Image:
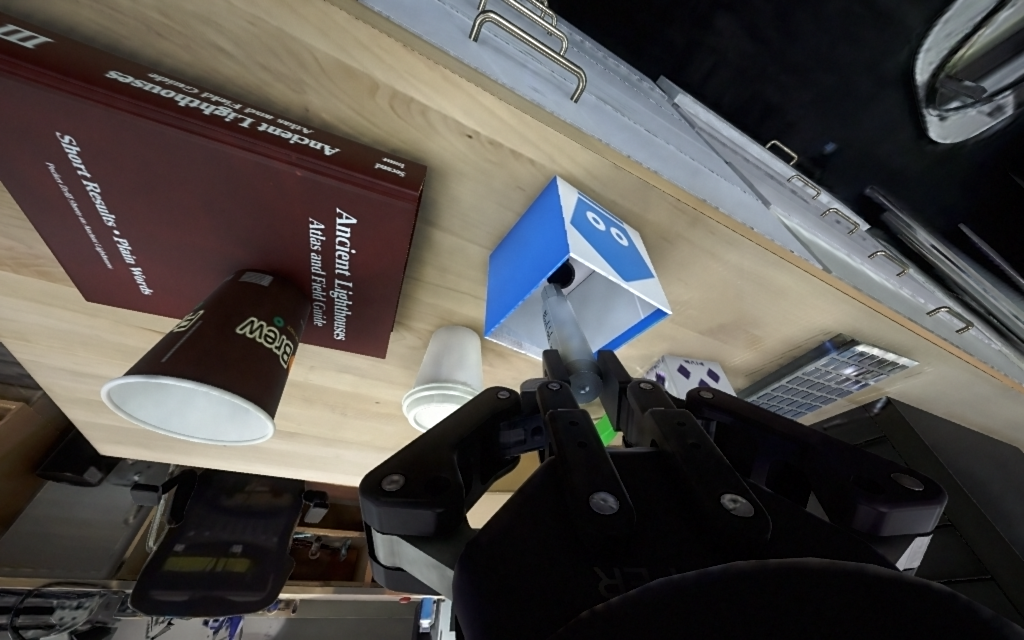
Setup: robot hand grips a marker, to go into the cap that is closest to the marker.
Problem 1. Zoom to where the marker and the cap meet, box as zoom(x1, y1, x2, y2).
zoom(510, 240, 610, 340)
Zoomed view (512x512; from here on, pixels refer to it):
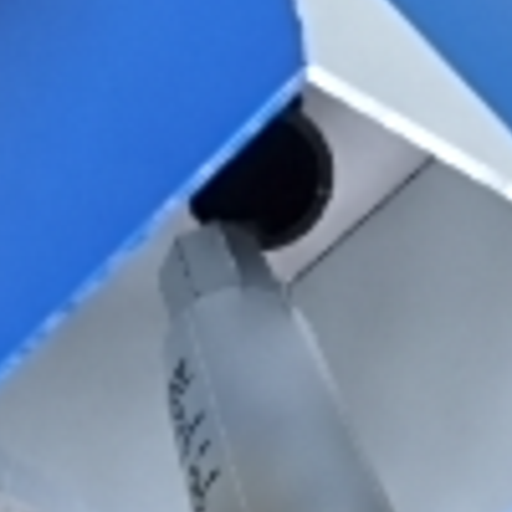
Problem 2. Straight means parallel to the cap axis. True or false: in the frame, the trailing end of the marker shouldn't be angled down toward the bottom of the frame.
True
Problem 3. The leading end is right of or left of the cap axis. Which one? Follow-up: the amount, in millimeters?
7.0 mm left
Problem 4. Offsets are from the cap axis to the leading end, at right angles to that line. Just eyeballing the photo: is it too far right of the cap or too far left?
It's too far left.
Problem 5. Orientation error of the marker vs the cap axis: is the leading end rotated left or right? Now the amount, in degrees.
2 deg left
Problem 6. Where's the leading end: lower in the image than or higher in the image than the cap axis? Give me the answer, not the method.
Lower
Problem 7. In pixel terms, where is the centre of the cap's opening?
x=259, y=176
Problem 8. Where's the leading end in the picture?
x=212, y=274
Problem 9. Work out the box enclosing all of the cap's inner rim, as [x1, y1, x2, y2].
[198, 115, 320, 237]
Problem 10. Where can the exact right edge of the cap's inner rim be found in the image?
x=320, y=176
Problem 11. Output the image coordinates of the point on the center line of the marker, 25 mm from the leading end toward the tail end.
x=235, y=337
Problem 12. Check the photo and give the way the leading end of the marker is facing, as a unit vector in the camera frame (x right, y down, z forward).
[-0.02, -0.40, 0.91]
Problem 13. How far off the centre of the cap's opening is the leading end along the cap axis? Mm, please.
Hard to tell from nearly end-on: about 0 to 12 mm. A look from the side would help.
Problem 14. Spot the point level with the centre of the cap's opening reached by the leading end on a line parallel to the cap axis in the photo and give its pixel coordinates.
x=210, y=271
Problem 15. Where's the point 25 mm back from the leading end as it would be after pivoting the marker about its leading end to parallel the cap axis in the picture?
x=229, y=293
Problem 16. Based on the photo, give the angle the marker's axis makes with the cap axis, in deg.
14
